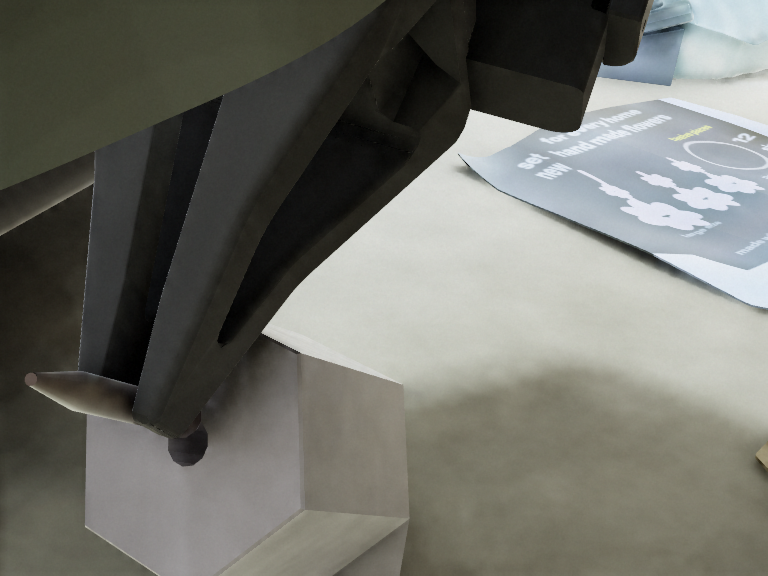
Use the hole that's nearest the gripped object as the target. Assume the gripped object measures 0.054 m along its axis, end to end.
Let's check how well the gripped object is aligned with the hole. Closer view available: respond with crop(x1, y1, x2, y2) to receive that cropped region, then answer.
crop(0, 276, 300, 576)
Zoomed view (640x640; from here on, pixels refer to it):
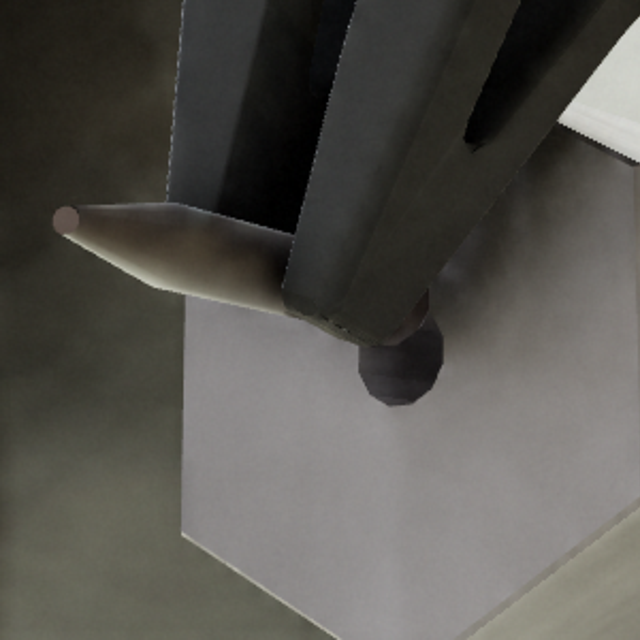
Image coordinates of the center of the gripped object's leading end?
(392, 301)
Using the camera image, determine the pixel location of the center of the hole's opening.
(400, 354)
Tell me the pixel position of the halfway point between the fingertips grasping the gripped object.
(270, 314)
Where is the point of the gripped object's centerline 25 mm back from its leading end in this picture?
(266, 269)
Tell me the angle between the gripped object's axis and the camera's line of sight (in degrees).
20
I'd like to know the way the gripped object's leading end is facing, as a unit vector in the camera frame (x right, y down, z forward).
[0.18, 0.19, 0.97]
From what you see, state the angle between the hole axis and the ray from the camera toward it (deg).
36
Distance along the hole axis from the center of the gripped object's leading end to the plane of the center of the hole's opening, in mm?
3.3 mm
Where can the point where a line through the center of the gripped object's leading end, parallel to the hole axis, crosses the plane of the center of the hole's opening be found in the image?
(417, 305)
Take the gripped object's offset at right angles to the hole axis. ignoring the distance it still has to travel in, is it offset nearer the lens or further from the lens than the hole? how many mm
nearer the lens, 0.7 mm
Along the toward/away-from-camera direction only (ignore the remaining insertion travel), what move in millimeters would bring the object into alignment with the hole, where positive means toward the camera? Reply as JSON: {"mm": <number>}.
{"mm": -0.7}
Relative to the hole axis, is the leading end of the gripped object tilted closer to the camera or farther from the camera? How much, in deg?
16° farther
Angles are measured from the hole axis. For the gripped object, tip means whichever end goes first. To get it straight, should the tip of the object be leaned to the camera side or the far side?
Lean it 16° to the camera side.
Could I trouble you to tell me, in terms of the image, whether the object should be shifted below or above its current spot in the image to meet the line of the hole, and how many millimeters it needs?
Below, 3.9 mm
